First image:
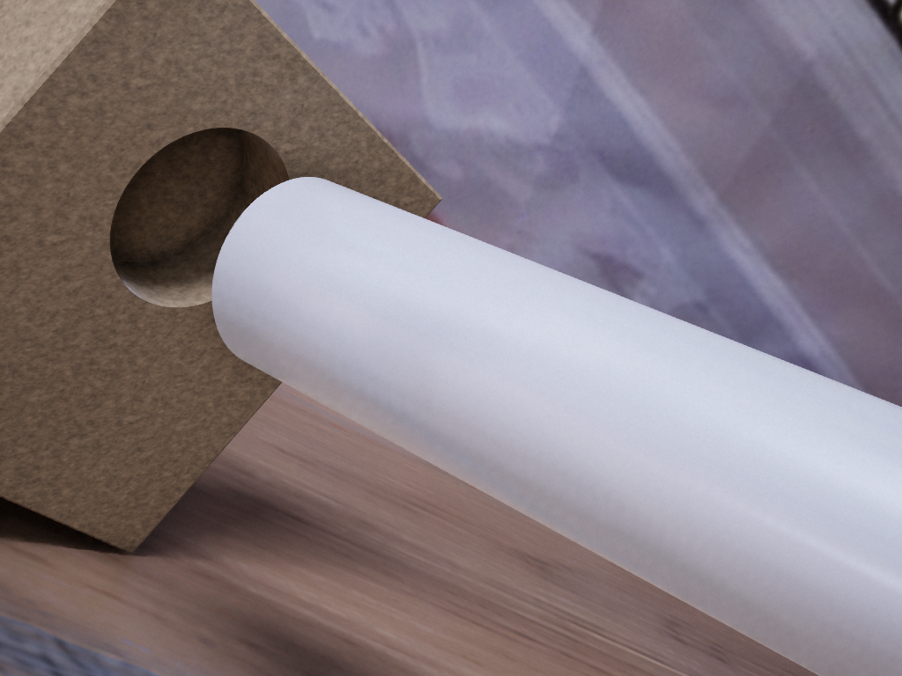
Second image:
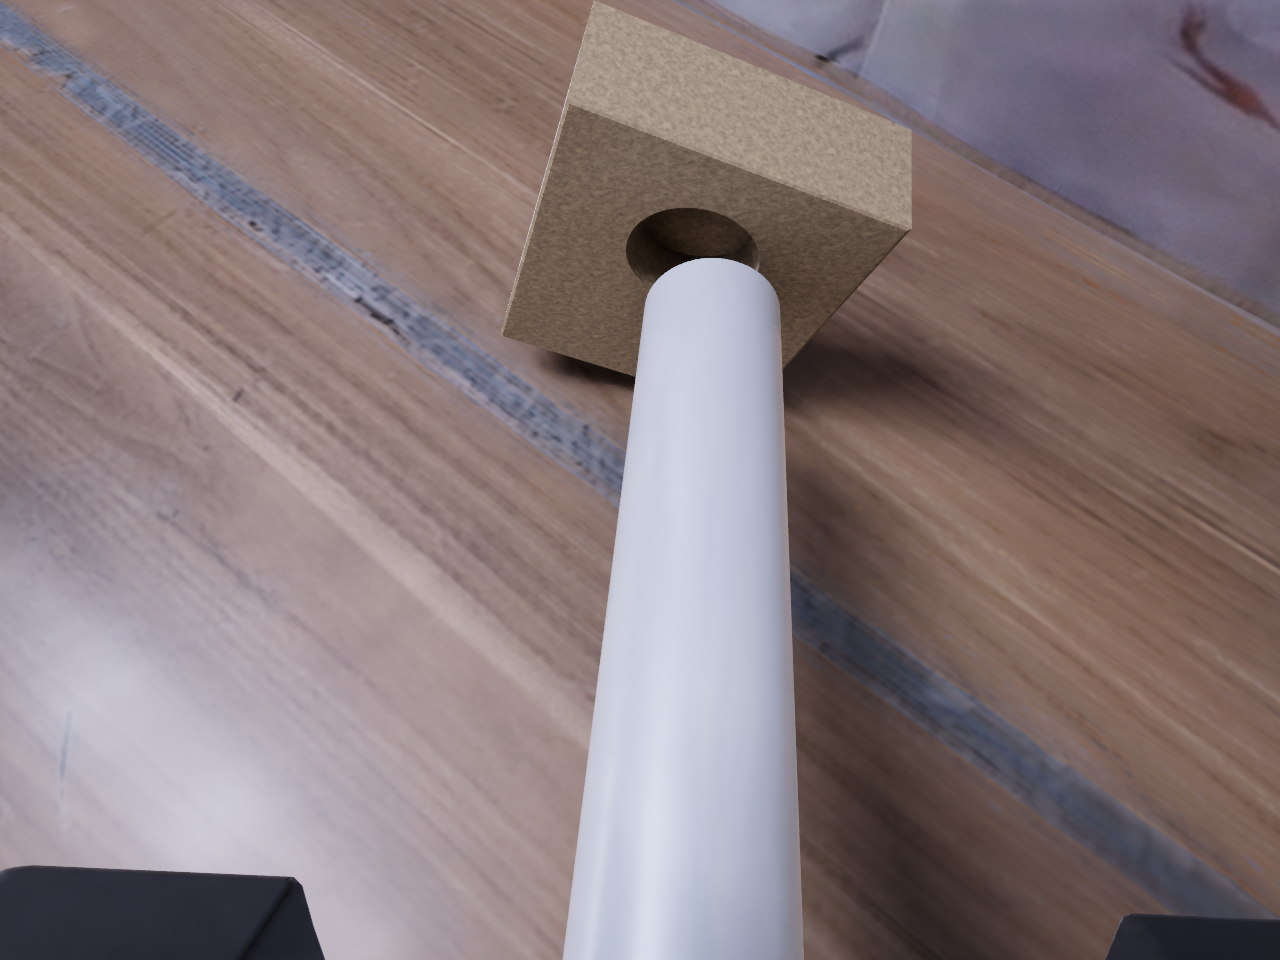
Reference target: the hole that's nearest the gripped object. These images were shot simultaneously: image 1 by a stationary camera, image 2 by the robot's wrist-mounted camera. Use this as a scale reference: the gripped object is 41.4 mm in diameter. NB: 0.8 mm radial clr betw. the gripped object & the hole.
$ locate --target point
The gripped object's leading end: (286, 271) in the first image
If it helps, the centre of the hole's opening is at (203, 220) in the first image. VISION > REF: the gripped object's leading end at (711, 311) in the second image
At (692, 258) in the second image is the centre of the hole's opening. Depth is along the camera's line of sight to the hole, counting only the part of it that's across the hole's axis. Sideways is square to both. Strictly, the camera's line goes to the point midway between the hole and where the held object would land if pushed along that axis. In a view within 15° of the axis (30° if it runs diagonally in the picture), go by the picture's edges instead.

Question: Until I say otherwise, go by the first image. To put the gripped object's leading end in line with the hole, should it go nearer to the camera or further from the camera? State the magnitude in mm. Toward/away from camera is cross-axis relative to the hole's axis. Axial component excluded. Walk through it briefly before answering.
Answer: The first image: leading end at (286, 271), hole at (203, 220)
The second image: leading end at (711, 311), hole at (692, 258)
Let g be the gap along the axis, d the offset away from the first image's camera, and s the offset downward in the first image
s ≈ -4.2 mm
In the first image it looks 19.5 mm out along the axis: 0.66 g + 0.75 d + 0.01 s = 19.5
In the second image it looks 8.5 mm across the axis (right is positive): 0.95 d - 0.32 s = 8.5
Solving: g = 21.0 mm, d = 7.5 mm
Answer: nearer, 7.5 mm
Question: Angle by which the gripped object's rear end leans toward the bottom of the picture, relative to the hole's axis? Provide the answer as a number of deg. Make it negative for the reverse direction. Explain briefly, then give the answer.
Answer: Leading end at (286, 271)
50 mm back along its center line: (460, 352)
If it were straight, that would be at (427, 401)
The difference has a component of 58.6 px toward the top of the picture
At about 5.37 px/mm, that's 58.6 / 5.37 = 10.9 mm
Its rear end leans asin(10.9 / 50) = 13° that way, so its leading end points toward the bottom of the picture
Answer: -13
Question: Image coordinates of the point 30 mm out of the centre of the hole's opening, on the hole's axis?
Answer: (276, 289)
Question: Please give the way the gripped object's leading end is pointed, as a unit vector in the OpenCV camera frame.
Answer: [-0.72, -0.33, 0.61]
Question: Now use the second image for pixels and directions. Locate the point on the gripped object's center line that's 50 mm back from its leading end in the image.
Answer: (706, 431)
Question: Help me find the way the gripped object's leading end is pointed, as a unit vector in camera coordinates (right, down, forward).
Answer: [0.08, -0.78, 0.62]
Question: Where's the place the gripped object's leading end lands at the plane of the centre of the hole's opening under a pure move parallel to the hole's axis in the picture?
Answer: (718, 258)
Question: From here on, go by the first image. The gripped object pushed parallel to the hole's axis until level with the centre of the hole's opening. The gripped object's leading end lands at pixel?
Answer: (236, 224)
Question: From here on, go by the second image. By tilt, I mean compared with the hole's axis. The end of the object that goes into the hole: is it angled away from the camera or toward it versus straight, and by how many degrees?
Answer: Away from the camera, 12°
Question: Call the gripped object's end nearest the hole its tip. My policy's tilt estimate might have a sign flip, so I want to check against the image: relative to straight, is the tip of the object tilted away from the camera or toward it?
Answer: The tip is tilted away from the camera.
